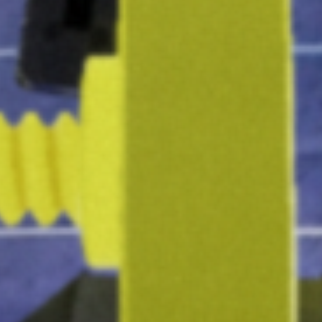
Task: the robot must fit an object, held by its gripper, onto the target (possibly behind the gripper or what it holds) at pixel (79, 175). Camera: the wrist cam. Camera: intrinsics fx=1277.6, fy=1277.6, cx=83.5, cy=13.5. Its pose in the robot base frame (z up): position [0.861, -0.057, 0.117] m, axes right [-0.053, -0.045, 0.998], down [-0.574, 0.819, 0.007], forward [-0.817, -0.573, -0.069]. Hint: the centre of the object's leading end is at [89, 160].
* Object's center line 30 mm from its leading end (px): [242, 160]
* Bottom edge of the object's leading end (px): [89, 267]
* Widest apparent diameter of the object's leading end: 211 px
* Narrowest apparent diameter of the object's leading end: 20 px
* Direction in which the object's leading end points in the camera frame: [-1.00, 0.01, 0.10]
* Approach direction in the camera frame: [-1.00, -0.01, 0.07]
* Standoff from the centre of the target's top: 1.7 mm
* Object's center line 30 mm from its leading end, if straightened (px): [242, 162]
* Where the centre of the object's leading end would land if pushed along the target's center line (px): [80, 160]
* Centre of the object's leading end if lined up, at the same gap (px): [88, 175]

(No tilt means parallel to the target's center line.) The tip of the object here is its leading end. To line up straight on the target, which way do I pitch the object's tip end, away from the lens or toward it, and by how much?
Toward the lens, 2°

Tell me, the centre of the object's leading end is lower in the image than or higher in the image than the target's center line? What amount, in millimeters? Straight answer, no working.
Higher, 2.8 mm

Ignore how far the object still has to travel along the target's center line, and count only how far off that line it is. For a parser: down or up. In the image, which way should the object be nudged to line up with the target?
down

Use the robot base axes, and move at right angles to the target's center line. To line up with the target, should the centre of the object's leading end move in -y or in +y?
+y

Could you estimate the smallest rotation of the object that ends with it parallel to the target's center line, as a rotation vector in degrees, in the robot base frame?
[0, -2, 0]

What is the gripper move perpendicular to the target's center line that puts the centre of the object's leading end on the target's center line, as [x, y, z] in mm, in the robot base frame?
[0.2, 3.4, 0.0]
